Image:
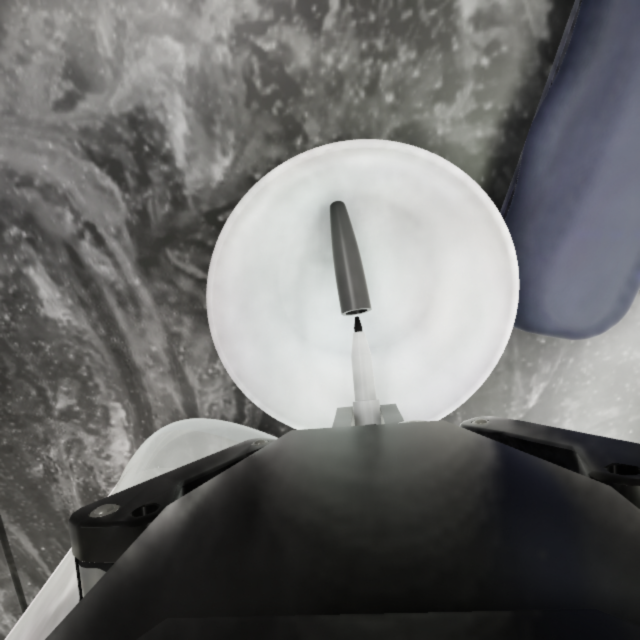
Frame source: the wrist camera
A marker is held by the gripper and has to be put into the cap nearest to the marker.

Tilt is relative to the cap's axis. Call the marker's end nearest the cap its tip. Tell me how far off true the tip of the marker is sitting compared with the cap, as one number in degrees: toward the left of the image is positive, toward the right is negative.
-4°
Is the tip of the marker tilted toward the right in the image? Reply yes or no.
yes
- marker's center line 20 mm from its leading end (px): x=361, y=363
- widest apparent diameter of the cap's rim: 22 px
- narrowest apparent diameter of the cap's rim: 4 px
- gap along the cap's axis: 2 mm
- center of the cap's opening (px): x=356, y=312
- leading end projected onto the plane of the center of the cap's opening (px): x=356, y=312
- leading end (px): x=356, y=315
